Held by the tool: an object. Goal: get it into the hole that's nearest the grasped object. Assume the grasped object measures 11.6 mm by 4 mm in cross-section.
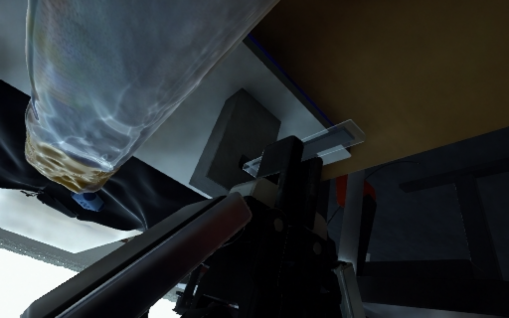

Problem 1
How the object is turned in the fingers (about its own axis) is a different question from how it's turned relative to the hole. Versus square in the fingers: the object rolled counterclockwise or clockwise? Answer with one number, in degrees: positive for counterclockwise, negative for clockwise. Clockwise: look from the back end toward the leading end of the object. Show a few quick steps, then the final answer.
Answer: Across its leading end, its midline runs from (242, 166) to (257, 175)
Square in the fingers, that would run from (242, 166) to (257, 176)
So it's rolled about 0°
=> 0

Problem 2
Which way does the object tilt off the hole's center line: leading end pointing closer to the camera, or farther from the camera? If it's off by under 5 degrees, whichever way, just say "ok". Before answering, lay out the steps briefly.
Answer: If it were straight, the object would be seen about 43° from end-on
It's seen about 43° from end-on
Its back end leans 43 - 43 = 0°
=> ok

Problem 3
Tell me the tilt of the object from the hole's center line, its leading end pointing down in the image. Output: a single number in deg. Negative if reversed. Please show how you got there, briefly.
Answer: Leading end at (249, 171)
50 mm back along its center line: (319, 144)
If it were straight, that would be at (320, 144)
The difference has a component of 0.3 px down in the image
At about 2.2 px/mm, that's 0.3 / 2.2 = 0.1 mm
Its back end leans asin(0.1 / 50) = 0° that way
=> 0

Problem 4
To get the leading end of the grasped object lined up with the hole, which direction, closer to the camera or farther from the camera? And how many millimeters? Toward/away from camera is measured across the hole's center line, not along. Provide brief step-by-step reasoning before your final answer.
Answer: Leading end at (249, 171), hole at (250, 167)
Gap along the axis ≈ 0.8 mm
Pushed straight in, it lands at (249, 171)
Its miss has a component of 2.9 px closer to the camera
Scale that way ≈ 1.22 px/mm
Offset = 2.9 / 1.22 = 2.4 mm
=> 2.4 mm farther

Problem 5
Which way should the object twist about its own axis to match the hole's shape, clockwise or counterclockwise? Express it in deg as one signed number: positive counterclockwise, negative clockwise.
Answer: -1

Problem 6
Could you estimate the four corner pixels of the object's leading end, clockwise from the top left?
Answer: (243, 163), (257, 173), (256, 178), (241, 169)

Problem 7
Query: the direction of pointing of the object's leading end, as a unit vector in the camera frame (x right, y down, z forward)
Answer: [-0.65, 0.27, 0.71]

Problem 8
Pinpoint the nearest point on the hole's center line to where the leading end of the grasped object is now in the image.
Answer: (251, 167)
